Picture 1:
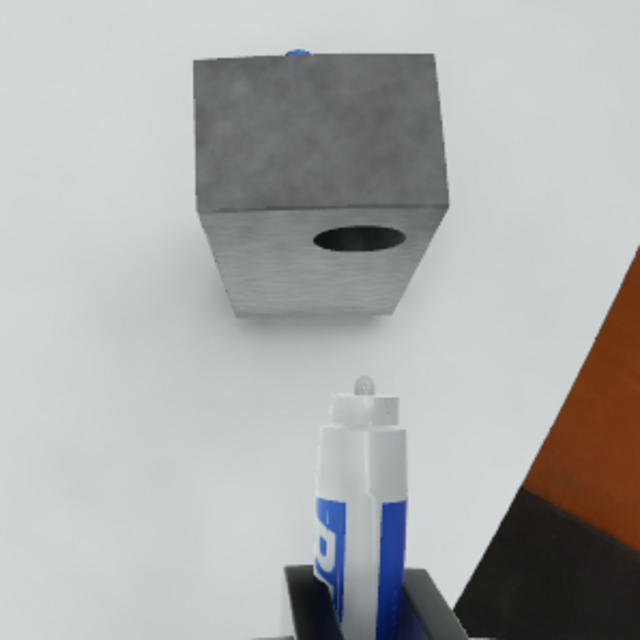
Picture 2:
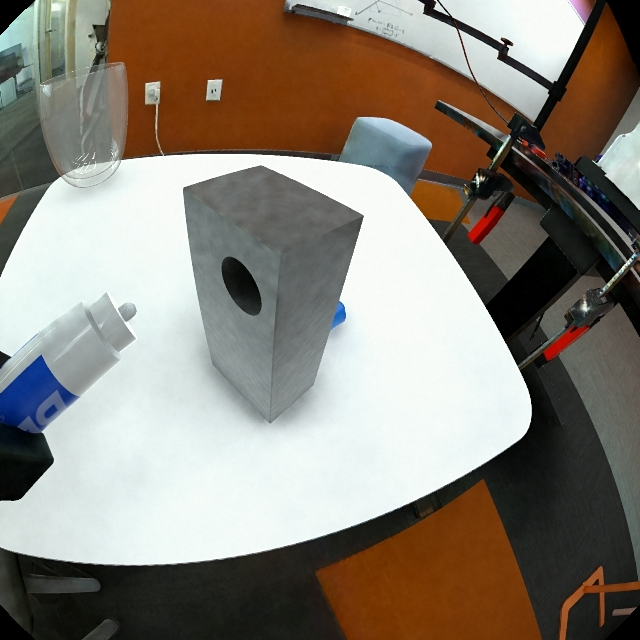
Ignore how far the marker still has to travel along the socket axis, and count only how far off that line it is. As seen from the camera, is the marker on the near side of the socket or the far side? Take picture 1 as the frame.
near
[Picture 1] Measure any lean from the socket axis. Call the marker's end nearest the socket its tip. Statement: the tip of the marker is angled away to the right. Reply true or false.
true
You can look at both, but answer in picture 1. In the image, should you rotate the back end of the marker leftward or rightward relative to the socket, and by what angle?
Rightward, 2.9°
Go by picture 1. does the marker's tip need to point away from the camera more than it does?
yes
